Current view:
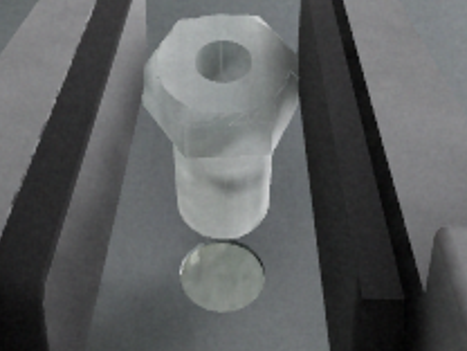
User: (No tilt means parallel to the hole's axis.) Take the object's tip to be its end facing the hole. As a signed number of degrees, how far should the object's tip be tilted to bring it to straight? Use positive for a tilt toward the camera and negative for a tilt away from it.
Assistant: +6°

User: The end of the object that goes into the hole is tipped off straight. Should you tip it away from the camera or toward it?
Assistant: toward

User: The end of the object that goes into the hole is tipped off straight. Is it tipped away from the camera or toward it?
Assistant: away
